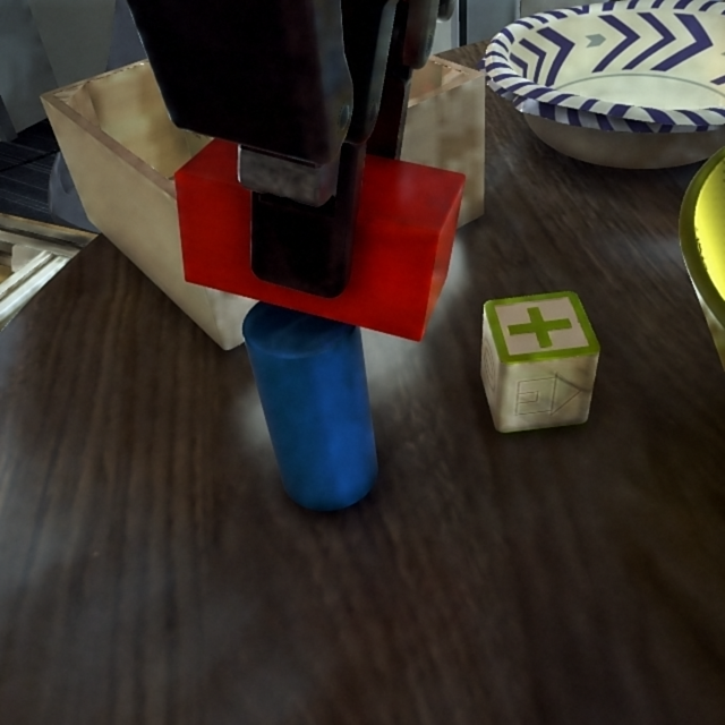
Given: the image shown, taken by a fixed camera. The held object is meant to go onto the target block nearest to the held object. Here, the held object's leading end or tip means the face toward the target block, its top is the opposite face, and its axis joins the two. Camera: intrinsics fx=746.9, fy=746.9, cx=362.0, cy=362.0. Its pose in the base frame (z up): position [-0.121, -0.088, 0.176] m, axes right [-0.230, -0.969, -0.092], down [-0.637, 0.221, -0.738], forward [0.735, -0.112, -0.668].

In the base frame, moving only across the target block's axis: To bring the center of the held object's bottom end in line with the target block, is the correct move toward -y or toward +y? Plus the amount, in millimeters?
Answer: +y, 6.9 mm
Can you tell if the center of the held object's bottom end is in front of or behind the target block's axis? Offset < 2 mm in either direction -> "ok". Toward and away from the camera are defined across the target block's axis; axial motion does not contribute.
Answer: behind
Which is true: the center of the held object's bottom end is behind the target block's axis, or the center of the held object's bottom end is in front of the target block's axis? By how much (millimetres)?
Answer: behind, 6.0 mm
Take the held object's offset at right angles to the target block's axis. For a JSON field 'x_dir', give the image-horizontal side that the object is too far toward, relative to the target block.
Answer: right
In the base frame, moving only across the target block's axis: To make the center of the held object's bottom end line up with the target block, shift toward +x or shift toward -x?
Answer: -x
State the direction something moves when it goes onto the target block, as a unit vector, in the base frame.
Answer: [0.00, 0.00, -1.00]
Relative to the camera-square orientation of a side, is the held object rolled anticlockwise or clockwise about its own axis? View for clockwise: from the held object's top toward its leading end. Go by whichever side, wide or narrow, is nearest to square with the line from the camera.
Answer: clockwise
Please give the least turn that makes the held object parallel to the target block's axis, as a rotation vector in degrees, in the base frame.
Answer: [-10, 1, 0]
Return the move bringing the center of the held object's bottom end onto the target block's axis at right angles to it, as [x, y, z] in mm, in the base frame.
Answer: [-5.5, 6.9, 0.0]
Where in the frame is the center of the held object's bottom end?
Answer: (319, 279)
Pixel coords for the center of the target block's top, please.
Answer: (299, 319)
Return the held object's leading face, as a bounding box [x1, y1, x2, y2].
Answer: [182, 225, 447, 344]
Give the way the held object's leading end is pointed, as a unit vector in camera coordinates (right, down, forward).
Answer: [-0.09, 0.75, 0.65]
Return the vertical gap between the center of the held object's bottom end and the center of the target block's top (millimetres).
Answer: 6.7 mm
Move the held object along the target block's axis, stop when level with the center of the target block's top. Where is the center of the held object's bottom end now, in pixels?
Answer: (322, 300)
